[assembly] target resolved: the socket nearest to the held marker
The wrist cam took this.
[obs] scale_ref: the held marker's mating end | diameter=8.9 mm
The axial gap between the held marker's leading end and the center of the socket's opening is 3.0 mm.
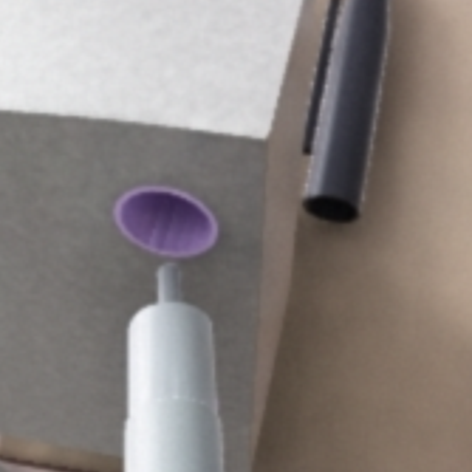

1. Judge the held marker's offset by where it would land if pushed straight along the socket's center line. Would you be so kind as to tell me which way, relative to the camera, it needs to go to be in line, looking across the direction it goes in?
Toward the camera

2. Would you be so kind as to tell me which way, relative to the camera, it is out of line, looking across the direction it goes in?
Away from the camera

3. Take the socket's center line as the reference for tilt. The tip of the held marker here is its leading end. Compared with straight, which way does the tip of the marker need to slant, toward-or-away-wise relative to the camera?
Toward the camera

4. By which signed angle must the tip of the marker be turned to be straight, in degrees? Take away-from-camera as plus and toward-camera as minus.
-9°

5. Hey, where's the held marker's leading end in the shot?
(169, 265)

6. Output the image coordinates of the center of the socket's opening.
(165, 222)

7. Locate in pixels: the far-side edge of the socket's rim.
(157, 249)

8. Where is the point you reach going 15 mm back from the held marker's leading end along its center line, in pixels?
(172, 369)

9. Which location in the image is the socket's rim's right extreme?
(211, 236)

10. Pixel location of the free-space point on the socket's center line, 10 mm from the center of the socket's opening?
(144, 291)

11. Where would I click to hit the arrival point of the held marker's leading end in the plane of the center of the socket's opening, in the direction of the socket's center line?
(174, 246)

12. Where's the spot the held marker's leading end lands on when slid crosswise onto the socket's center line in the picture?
(159, 242)
